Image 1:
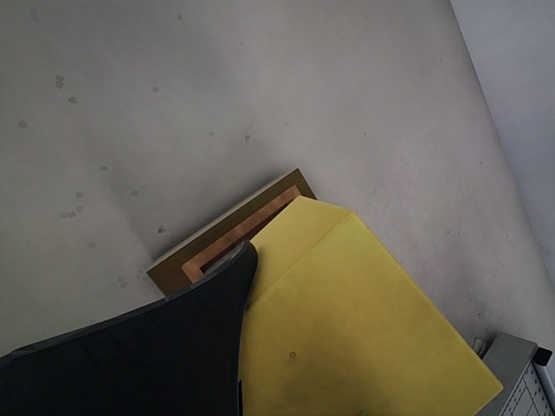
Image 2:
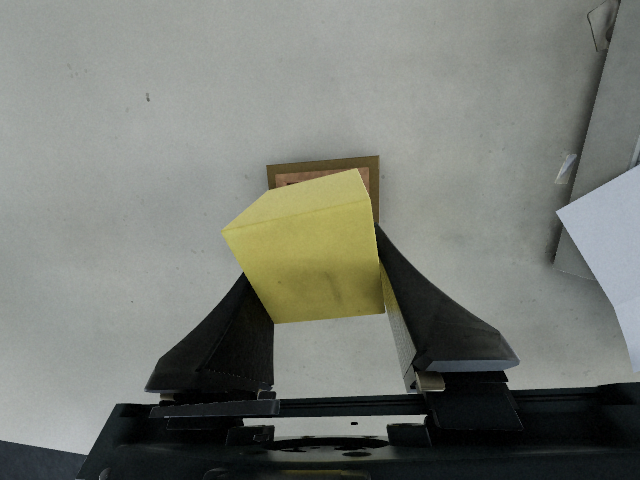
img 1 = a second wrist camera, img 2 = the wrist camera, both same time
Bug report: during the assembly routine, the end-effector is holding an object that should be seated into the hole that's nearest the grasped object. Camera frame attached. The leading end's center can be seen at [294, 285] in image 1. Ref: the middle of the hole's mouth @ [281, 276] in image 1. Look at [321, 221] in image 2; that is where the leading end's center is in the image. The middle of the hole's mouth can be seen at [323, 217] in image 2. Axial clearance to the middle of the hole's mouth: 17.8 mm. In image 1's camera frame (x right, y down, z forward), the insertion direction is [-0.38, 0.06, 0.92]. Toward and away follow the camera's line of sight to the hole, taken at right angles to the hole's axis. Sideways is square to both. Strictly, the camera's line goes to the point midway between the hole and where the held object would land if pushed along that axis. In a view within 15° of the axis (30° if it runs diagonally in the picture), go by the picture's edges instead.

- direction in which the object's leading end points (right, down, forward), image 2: [0.09, -0.51, 0.86]
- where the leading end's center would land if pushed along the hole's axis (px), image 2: [323, 219]
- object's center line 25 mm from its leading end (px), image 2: [318, 239]
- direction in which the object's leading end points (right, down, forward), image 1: [-0.10, -0.11, 0.99]

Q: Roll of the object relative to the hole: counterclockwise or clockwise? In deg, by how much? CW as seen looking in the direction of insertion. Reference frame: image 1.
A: 9° counterclockwise

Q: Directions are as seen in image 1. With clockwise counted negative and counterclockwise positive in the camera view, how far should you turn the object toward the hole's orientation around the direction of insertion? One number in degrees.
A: -9°

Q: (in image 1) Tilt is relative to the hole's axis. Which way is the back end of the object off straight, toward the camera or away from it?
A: Toward the camera, by 10°.
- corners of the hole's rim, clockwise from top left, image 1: [198, 268], [292, 198], [346, 283], [268, 362]
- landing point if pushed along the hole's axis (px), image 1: [279, 277]
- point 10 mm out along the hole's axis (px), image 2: [322, 218]
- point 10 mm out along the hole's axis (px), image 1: [289, 280]

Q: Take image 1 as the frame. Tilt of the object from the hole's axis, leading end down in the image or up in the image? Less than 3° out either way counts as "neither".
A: up

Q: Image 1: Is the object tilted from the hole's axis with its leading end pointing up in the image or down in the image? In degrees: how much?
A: 17° up
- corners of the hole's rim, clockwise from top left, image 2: [282, 181], [361, 175], [362, 252], [289, 255]
